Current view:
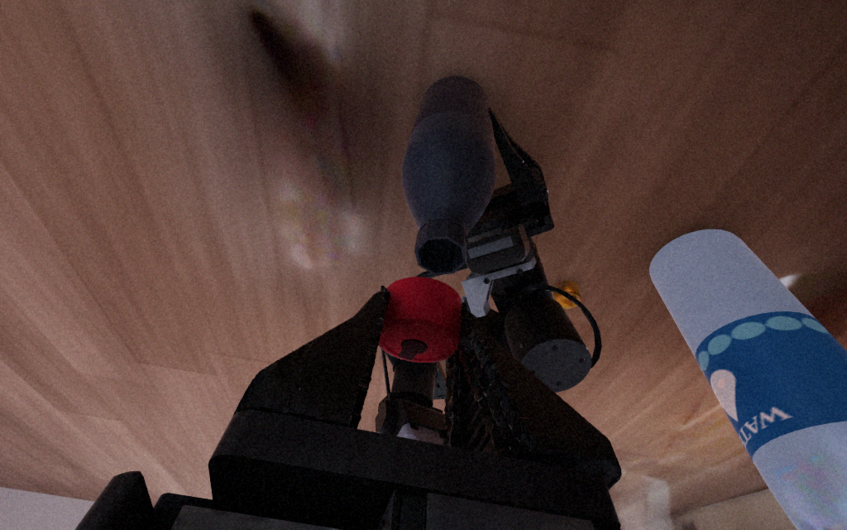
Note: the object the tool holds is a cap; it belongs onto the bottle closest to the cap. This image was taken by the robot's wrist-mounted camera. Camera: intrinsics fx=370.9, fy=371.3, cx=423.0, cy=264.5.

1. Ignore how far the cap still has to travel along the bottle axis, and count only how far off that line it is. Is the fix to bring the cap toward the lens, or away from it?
Away from the lens, 10.1 mm.
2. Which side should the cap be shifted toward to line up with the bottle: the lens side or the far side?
the far side
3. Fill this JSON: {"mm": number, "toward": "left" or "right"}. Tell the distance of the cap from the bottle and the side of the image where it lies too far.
{"mm": 5.8, "toward": "left"}
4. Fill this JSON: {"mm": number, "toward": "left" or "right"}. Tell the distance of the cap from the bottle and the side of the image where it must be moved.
{"mm": 5.8, "toward": "right"}
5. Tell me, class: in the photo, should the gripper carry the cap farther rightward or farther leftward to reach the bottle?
It should carry it farther rightward.
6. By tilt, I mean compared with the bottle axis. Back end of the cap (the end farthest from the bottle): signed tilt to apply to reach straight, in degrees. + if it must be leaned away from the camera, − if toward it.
-6°
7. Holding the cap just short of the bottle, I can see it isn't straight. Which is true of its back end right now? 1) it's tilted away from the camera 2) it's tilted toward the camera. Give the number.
1
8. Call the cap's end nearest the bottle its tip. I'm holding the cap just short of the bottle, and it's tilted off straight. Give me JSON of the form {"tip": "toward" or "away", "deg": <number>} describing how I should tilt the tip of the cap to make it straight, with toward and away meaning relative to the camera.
{"tip": "away", "deg": 6}
